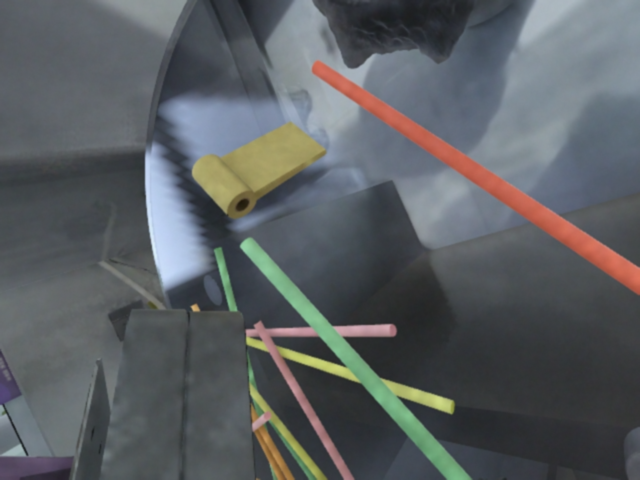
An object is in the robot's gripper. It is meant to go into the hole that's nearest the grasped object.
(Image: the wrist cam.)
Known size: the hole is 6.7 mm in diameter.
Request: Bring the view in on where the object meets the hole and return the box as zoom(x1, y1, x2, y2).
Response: zoom(160, 140, 310, 290)
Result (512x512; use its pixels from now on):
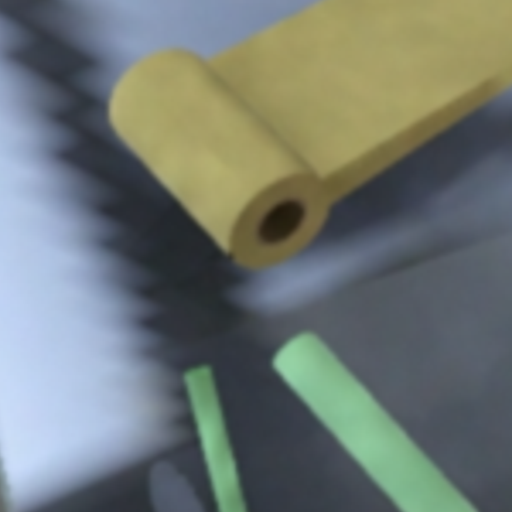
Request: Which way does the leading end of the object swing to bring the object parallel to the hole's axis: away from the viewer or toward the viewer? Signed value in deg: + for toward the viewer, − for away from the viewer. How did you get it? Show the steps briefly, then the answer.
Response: If it were straight, the object would be seen about 60° from end-on
It's seen about 69° from end-on
Its tail end leans 69 - 60 = 9° away from the viewer, so its leading end points toward the viewer
Answer: -9
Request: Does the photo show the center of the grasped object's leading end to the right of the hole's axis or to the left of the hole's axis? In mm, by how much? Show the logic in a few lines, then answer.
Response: Leading end at (293, 350), hole at (281, 222)
Gap along the axis ≈ 15.9 mm
Pushed straight in, it lands at (218, 266)
Its miss has a component of 76.7 px to the left
Scale that way ≈ 8.09 px/mm
Offset = 76.7 / 8.09 = 9.5 mm
Answer: 9.5 mm left
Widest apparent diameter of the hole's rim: 53 px
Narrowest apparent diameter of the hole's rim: 30 px
